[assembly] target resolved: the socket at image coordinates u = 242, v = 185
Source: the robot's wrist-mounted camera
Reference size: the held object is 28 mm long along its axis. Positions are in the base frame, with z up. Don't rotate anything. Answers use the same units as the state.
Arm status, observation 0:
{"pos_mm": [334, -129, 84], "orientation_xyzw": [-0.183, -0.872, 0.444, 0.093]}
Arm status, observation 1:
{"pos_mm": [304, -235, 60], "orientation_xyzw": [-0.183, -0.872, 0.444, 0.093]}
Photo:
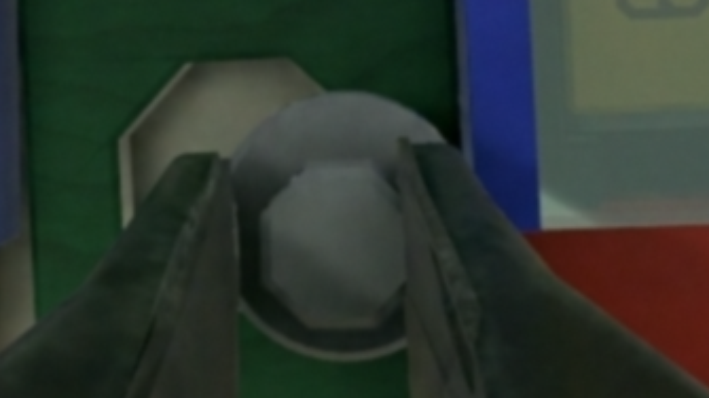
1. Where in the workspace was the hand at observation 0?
[334, -129, 84]
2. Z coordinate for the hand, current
60
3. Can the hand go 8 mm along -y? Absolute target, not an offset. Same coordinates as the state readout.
[304, -243, 60]
